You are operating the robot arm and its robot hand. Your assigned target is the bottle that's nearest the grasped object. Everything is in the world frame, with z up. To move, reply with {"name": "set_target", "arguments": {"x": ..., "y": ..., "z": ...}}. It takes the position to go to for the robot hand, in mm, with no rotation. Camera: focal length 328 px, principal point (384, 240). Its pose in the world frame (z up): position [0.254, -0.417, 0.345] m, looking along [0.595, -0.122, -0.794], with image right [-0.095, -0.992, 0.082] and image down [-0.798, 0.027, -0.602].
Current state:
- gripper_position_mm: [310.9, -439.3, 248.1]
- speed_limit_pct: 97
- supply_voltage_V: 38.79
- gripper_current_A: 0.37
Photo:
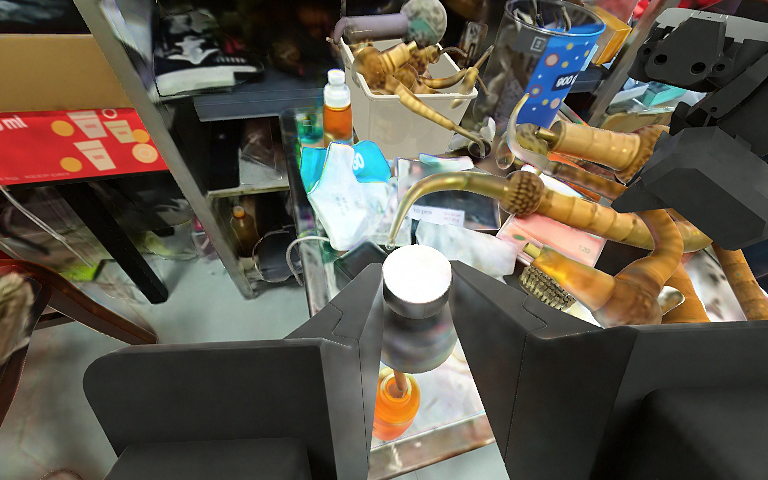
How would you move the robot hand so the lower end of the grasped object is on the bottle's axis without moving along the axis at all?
{"name": "set_target", "arguments": {"x": 317.6, "y": -440.7, "z": 248.1}}

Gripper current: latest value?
0.37 A
